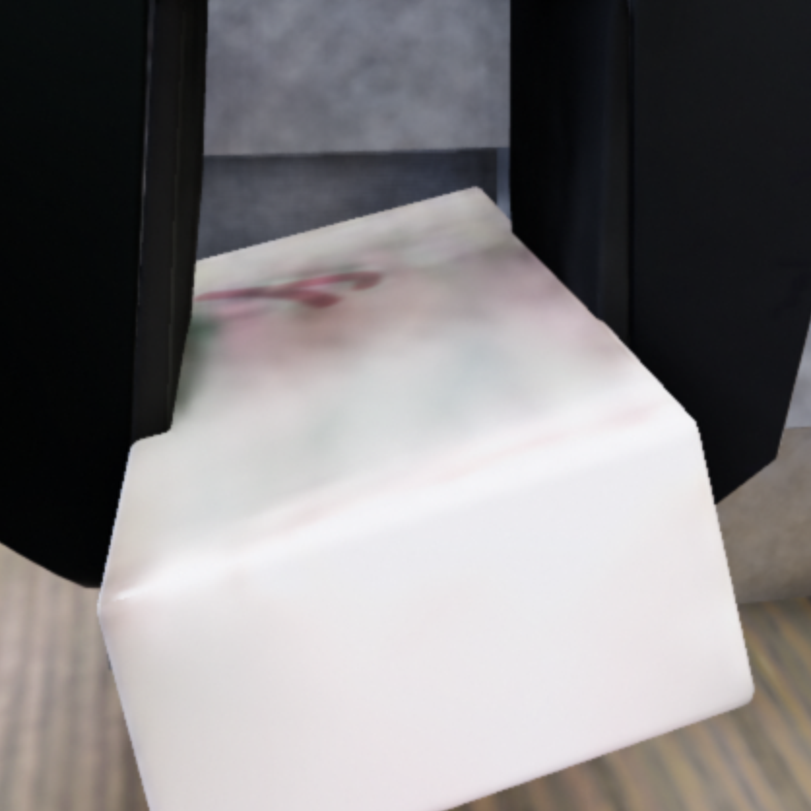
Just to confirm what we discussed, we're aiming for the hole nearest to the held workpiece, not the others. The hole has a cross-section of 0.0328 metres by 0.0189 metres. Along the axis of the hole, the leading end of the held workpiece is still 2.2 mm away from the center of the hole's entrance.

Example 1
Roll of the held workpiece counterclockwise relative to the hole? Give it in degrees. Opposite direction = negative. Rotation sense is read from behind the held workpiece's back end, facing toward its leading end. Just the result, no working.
13
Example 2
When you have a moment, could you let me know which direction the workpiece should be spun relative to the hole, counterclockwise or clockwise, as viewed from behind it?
Clockwise
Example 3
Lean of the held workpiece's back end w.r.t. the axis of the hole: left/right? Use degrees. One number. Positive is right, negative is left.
1
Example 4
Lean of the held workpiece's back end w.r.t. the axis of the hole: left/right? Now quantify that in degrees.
Right, 1°
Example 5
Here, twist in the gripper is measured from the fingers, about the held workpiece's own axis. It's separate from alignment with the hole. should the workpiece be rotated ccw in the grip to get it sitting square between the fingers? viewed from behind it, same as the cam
no
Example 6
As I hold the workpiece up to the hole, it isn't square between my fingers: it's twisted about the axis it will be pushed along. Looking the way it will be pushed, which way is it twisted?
Counterclockwise
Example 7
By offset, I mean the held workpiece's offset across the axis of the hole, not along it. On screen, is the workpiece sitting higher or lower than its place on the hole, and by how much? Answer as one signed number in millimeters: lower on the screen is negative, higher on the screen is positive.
-4.0 mm
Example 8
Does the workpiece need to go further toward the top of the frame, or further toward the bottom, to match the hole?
Further toward the top
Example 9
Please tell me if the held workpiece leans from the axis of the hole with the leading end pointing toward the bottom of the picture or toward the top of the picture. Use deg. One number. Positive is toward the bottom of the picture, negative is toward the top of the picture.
-2
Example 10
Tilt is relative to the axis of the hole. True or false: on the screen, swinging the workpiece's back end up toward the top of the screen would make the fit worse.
False
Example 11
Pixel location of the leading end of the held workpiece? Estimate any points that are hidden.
(345, 303)
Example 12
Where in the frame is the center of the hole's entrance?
(346, 254)
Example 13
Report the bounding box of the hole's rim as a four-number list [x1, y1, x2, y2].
[162, 146, 522, 366]
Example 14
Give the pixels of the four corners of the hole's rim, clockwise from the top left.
(162, 156), (521, 146), (522, 346), (164, 366)
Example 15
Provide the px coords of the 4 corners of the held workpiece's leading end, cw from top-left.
(165, 267), (480, 183), (515, 337), (206, 427)
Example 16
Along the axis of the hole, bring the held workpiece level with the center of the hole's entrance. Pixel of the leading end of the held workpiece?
(344, 297)
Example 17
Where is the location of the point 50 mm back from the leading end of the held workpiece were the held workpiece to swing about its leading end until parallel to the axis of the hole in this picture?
(399, 537)
